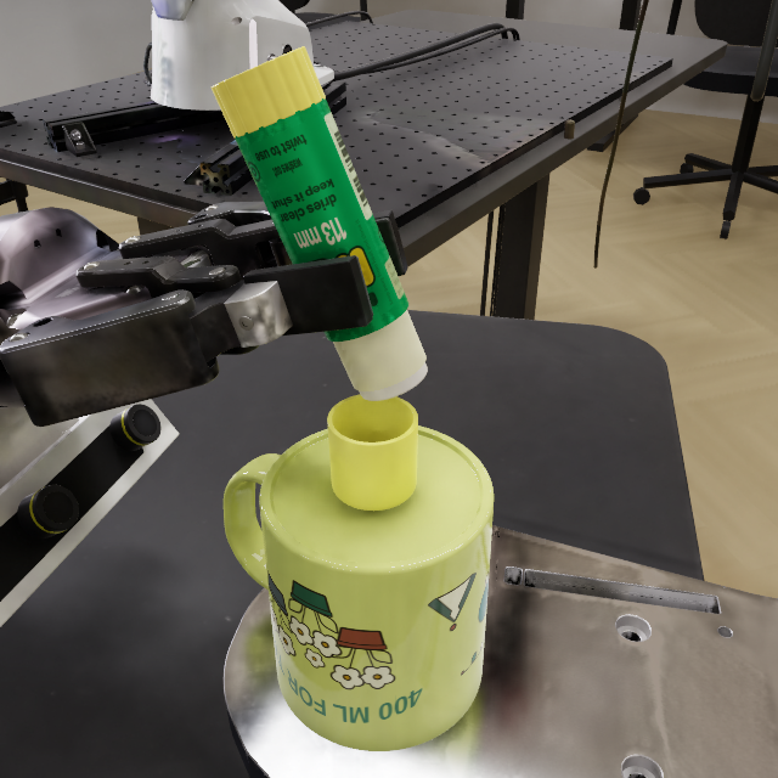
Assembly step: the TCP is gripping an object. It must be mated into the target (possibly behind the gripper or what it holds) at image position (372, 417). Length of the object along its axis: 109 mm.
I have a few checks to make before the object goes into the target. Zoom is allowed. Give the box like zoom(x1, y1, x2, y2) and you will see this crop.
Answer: zoom(190, 130, 650, 590)
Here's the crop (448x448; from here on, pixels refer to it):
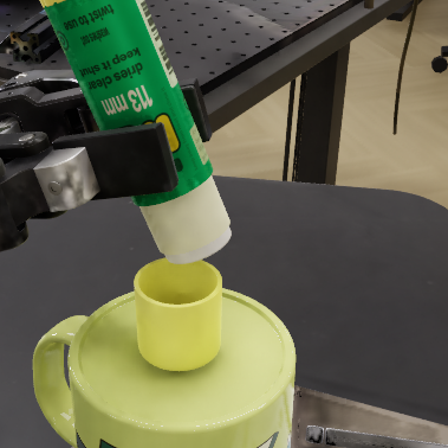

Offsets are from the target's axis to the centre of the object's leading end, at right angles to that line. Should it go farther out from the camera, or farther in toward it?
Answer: Farther in toward the camera, 9.6 mm.

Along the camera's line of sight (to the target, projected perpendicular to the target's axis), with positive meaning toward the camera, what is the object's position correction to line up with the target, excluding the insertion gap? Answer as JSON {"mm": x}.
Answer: {"mm": 9.6}

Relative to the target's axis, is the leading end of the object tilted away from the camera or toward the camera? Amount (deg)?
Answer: Toward, 9°

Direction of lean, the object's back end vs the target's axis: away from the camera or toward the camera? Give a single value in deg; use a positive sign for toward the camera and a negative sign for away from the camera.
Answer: -9

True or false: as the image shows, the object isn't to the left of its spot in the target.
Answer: True

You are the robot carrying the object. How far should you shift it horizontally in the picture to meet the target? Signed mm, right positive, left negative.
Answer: -7.7 mm

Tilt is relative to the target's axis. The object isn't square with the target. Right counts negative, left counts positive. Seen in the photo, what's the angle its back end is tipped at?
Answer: 21°

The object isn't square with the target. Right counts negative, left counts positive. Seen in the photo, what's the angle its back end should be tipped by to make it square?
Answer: -21°
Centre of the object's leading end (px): (199, 246)
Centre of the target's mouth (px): (177, 280)
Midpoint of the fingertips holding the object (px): (189, 132)
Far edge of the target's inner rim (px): (178, 258)
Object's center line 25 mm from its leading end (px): (172, 184)
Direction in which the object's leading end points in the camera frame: [0.37, 0.85, 0.38]
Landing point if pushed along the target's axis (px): (199, 264)
